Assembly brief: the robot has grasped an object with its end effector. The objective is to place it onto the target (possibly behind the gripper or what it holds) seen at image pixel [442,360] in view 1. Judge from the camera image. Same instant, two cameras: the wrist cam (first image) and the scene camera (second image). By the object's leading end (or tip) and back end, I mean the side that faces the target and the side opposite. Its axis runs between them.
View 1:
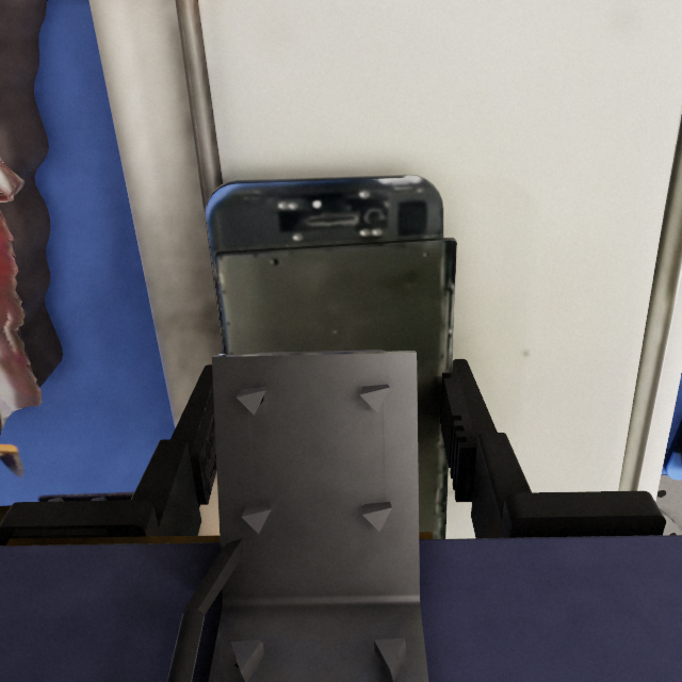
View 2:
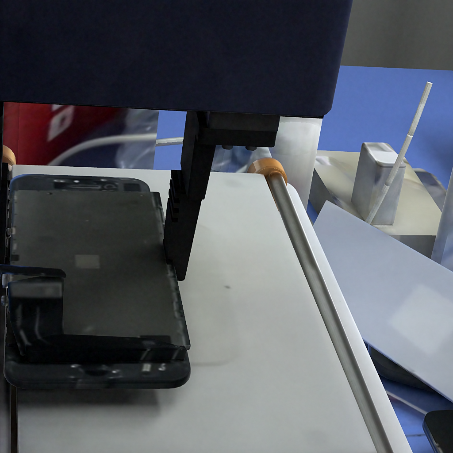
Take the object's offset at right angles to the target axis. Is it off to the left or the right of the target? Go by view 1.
left
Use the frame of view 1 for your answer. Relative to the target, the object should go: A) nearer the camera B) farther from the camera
A
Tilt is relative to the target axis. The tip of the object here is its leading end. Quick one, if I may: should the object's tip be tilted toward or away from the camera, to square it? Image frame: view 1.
Away
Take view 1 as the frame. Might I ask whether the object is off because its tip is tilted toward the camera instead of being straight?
Yes
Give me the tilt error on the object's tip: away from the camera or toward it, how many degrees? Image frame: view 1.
Toward the camera, 1.5°
